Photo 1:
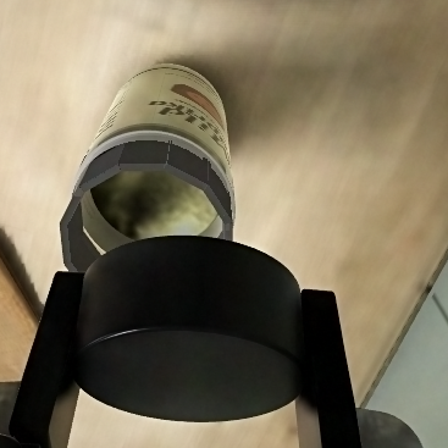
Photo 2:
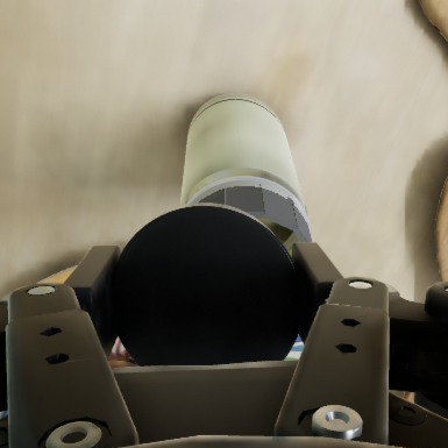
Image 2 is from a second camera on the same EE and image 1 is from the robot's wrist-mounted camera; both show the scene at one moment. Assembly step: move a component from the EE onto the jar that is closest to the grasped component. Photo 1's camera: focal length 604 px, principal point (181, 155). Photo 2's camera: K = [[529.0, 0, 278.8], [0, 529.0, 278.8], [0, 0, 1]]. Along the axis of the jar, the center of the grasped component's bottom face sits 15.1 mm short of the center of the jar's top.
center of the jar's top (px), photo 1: (146, 243)
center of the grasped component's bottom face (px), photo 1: (191, 296)
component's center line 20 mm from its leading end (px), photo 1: (188, 383)
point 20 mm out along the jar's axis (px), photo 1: (137, 288)
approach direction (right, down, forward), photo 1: [0.04, -0.35, 0.94]
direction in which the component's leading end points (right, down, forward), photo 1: [0.04, -0.74, 0.67]
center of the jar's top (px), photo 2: (248, 271)
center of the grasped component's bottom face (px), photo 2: (210, 289)
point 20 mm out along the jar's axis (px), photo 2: (251, 312)
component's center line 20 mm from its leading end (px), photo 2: (208, 304)
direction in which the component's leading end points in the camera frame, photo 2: [-0.10, -0.17, 0.98]
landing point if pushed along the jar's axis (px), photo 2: (210, 259)
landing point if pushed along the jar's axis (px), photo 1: (192, 262)

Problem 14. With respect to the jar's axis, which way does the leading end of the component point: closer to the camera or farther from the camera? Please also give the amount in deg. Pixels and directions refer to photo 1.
closer, 27.2 deg

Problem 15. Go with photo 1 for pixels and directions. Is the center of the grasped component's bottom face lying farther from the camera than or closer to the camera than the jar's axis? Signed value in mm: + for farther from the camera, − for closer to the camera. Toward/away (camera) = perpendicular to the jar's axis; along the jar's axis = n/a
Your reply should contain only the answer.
3.8

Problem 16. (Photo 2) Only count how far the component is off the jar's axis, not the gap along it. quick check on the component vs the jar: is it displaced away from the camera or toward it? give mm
toward the camera, 5.1 mm

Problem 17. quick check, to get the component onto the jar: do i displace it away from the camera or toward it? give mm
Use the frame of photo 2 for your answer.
away from the camera, 5.1 mm

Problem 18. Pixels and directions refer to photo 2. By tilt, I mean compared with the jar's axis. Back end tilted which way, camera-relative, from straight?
Toward the camera.

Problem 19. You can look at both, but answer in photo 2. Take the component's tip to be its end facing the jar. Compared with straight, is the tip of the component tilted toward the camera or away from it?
The tip is tilted 27.3° away from the camera.
